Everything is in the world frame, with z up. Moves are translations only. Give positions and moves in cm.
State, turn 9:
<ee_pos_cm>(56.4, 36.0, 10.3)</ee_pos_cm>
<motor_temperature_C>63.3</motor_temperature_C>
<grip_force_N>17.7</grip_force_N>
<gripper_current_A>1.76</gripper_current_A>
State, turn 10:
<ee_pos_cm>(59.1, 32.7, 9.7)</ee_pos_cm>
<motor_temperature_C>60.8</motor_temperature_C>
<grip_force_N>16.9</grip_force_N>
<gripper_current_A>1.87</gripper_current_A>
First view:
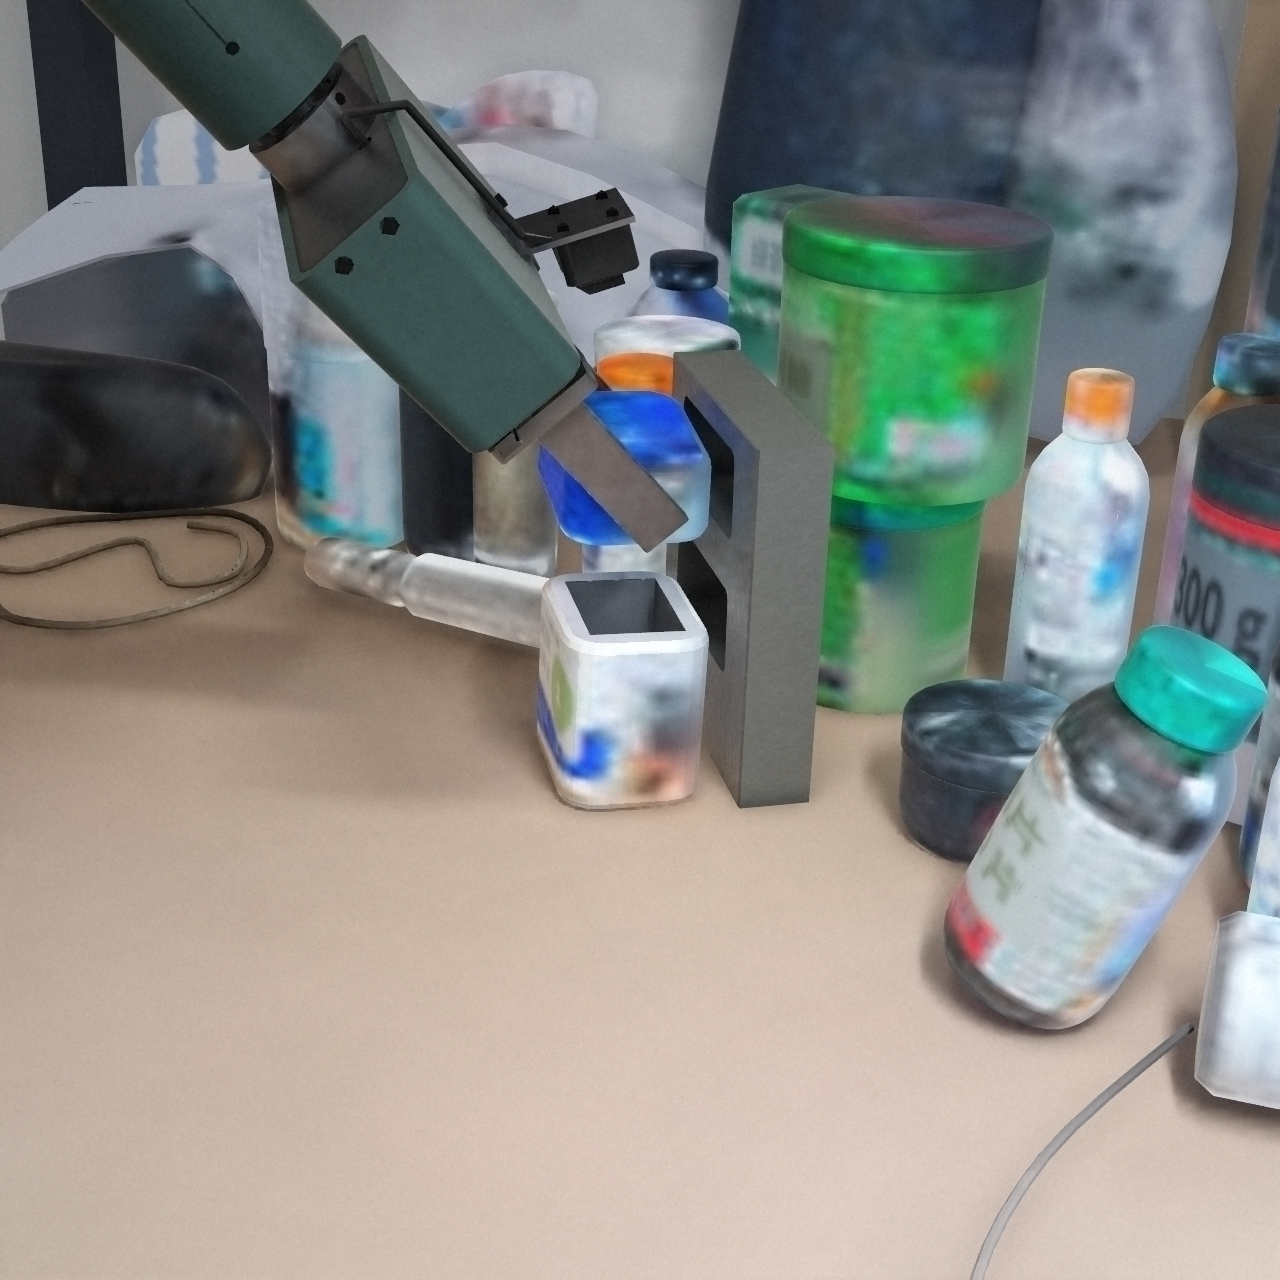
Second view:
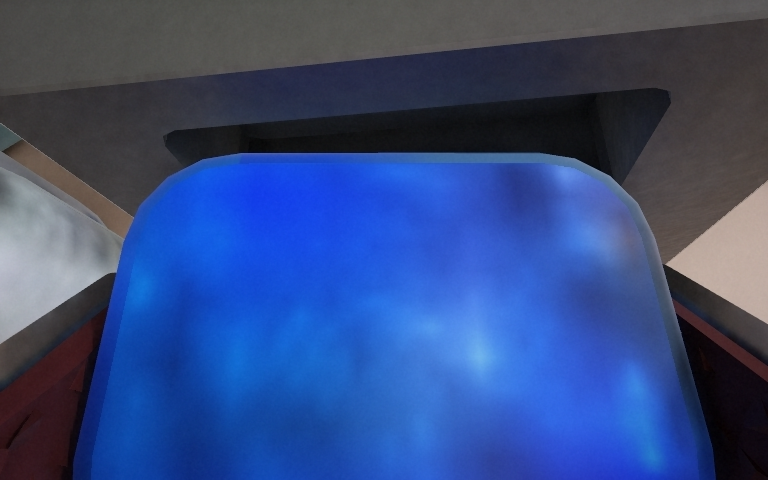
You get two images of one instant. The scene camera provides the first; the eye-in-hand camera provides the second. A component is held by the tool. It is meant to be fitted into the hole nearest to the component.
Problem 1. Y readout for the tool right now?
32.7 cm
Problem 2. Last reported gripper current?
1.87 A
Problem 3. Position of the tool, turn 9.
(56.4, 36.0, 10.3)
